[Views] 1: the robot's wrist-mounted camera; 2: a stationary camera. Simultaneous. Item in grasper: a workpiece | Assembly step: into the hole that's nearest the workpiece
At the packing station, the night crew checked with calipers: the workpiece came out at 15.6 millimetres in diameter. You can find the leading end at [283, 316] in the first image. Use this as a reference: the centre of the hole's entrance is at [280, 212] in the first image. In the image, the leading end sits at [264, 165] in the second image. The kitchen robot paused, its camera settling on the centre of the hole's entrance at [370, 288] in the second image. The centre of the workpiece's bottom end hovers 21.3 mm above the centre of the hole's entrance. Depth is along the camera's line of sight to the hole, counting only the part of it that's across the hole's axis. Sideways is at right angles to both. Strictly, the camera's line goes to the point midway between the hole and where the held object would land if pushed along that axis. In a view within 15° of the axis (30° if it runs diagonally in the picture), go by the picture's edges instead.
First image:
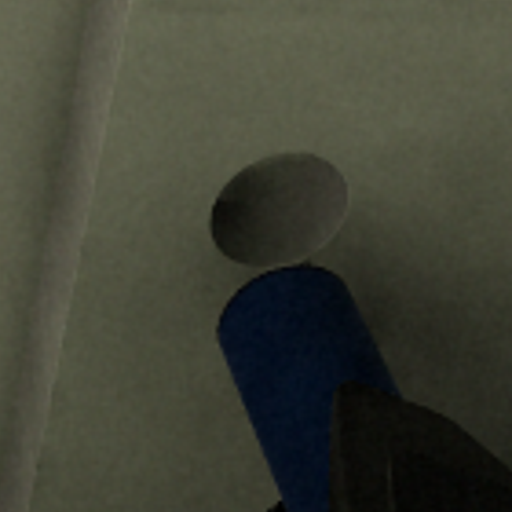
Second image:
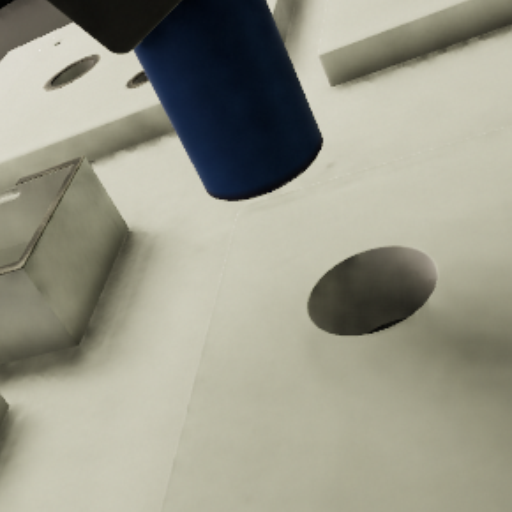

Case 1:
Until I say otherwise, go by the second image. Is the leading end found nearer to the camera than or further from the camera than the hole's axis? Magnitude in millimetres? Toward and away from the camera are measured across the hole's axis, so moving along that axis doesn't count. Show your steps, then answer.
The second image: leading end at [264, 165], hole at [370, 288]
The first image: leading end at [283, 316], hole at [280, 212]
Let g be the gap along the axis, d the offset away from the second image's camera, and s the offset to the right in the second image
s ≈ -5.6 mm
In the second image it looks 19.1 mm out along the axis: 0.8 g + 0.6 d + 0.02 s = 19.1
In the first image it looks 10.7 mm out along the axis: 0.67 g - 0.72 d + 0.19 s = 10.7
Solving: g = 21.4 mm, d = 3.5 mm
=> Further, 3.5 mm

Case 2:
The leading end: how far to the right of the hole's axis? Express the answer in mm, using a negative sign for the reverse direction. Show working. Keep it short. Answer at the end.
Leading end at [264, 165], hole at [370, 288]
Gap along the axis ≈ 21.3 mm
Pushed straight in, it lands at [324, 290]
Its miss has a component of 42.2 px to the left
Scale that way ≈ 7.56 px/mm
Offset = 42.2 / 7.56 = 5.6 mm
=> -5.6

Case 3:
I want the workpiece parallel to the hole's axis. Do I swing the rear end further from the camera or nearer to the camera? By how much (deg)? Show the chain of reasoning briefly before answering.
If it were straight, the workpiece would be seen about 64° from end-on
It's seen about 64° from end-on
Its rear end leans 64 - 64 = 0°
=> 0°

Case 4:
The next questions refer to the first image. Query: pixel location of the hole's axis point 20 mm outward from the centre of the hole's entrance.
[329, 320]

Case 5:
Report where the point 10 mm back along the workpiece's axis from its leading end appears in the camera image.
[310, 377]

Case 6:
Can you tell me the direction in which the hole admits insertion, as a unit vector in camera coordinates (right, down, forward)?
[-0.24, -0.66, 0.71]

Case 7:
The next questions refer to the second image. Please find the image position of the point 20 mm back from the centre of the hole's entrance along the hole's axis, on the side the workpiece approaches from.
[315, 165]

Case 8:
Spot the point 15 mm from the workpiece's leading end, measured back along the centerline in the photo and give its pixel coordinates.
[214, 58]

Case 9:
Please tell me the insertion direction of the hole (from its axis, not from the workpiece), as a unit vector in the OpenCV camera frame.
[0.45, 0.74, 0.50]

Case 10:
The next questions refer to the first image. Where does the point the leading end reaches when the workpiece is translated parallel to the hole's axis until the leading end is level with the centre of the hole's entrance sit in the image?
[233, 200]
